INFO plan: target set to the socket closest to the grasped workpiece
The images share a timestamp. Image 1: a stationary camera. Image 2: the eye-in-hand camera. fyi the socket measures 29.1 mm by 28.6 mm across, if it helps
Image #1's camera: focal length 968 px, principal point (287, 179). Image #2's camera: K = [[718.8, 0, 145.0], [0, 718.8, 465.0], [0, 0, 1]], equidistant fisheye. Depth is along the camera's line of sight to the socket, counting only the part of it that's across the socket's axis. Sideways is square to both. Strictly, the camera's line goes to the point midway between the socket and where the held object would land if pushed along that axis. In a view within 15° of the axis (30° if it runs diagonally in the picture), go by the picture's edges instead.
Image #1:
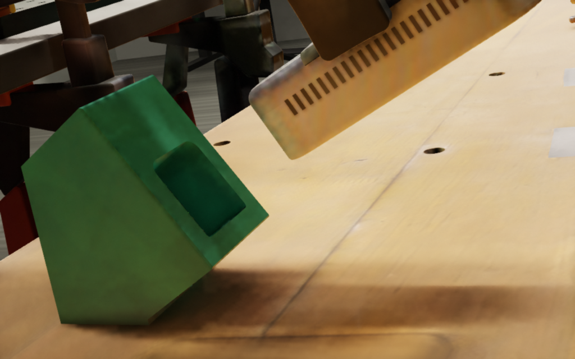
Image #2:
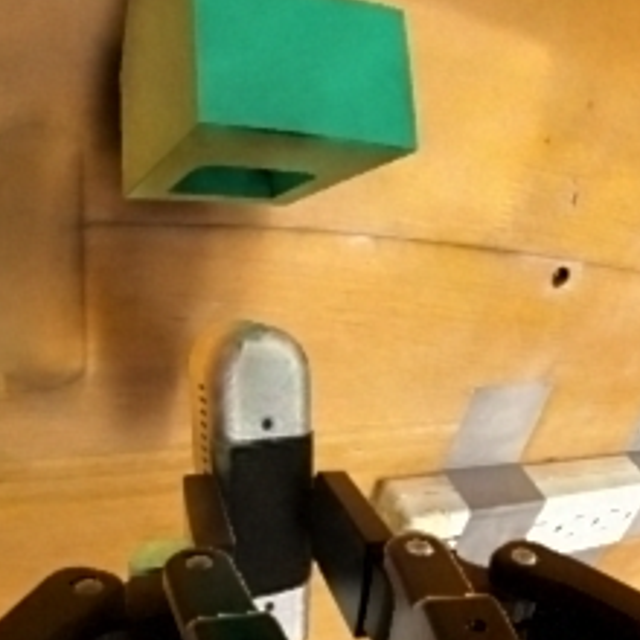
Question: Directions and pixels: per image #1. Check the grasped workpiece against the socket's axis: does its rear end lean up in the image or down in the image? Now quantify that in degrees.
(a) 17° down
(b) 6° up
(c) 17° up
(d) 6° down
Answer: d

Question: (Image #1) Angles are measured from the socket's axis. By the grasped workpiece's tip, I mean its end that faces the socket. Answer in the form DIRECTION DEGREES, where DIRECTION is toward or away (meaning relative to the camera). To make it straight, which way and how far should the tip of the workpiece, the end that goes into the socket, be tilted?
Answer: away 4

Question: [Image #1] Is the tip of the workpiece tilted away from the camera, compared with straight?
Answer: No

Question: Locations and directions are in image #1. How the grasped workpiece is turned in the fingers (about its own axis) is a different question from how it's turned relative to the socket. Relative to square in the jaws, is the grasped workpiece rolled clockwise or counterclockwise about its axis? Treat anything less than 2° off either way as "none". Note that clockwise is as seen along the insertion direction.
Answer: Clockwise

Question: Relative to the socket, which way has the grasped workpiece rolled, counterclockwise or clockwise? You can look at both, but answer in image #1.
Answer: Counterclockwise

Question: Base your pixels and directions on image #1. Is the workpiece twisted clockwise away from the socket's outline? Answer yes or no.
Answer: No

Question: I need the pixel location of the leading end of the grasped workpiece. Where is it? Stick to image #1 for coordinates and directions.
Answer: (270, 126)

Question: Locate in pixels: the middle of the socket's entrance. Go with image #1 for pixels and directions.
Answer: (199, 186)

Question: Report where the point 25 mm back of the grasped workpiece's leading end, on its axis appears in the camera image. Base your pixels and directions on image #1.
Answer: (336, 82)

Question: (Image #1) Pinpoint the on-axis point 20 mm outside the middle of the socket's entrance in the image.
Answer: (241, 150)

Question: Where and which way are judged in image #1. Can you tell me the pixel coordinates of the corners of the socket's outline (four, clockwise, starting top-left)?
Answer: (148, 164), (190, 137), (247, 206), (209, 238)

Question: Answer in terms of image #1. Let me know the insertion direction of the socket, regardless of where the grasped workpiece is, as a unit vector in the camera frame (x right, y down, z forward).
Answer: [-0.68, 0.55, 0.48]

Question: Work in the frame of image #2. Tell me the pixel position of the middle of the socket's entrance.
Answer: (239, 183)

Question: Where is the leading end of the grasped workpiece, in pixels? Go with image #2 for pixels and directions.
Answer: (246, 321)

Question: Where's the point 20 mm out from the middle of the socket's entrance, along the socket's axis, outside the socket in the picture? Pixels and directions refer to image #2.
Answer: (242, 268)

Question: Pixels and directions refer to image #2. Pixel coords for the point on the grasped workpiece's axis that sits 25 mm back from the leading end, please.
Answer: (250, 428)

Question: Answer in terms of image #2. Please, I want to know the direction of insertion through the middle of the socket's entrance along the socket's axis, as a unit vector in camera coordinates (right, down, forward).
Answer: [-0.02, -0.99, -0.16]

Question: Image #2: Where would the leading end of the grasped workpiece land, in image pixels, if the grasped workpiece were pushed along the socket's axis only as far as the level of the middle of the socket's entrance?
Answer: (242, 183)

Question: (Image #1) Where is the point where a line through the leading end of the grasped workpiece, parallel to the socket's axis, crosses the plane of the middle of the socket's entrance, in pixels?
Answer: (200, 185)
